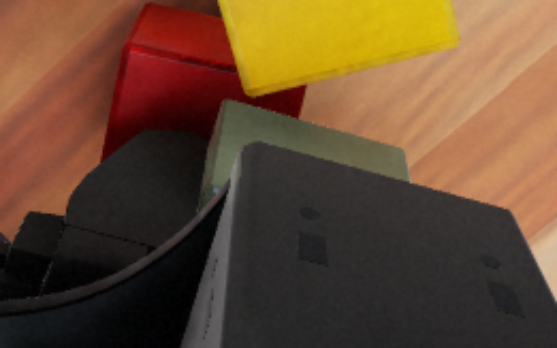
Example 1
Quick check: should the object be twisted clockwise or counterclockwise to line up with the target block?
counterclockwise
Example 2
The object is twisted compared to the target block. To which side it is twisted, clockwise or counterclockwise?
Clockwise
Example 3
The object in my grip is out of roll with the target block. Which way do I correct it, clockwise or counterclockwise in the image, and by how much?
Counterclockwise, by 4°.
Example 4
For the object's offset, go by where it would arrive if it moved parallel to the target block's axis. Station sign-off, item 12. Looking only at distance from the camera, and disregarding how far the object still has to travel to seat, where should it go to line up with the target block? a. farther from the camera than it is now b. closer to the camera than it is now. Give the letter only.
b
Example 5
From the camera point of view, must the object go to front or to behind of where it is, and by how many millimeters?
To front, 5 mm
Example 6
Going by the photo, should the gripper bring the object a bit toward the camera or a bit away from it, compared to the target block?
A bit toward the camera, 5 mm.
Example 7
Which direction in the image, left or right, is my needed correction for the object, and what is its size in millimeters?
Left, 15 mm
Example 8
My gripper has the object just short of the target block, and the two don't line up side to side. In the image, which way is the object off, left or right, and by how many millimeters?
Right, 15 mm
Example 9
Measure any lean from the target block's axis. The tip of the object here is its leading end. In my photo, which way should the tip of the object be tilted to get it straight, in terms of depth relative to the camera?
Away from the camera
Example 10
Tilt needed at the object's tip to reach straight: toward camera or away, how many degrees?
Away, 5°
